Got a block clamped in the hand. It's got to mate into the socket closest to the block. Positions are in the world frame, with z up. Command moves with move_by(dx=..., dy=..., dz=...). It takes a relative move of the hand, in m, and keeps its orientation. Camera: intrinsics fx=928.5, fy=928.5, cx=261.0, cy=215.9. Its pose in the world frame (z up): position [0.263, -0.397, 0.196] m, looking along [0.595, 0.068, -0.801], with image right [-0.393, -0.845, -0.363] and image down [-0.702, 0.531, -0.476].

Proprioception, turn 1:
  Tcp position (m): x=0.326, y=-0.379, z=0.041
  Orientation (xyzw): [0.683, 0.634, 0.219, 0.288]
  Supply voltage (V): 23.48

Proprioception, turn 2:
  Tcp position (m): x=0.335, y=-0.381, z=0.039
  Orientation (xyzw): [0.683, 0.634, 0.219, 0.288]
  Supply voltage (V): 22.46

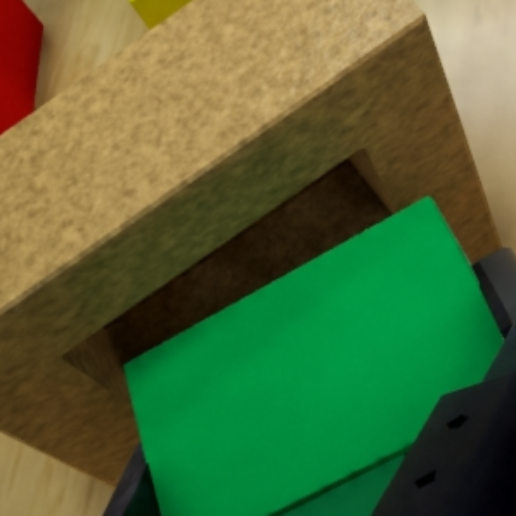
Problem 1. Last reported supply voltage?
22.46 V

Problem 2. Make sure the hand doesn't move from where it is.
move_by(dx=0.000, dy=0.000, dz=0.000)
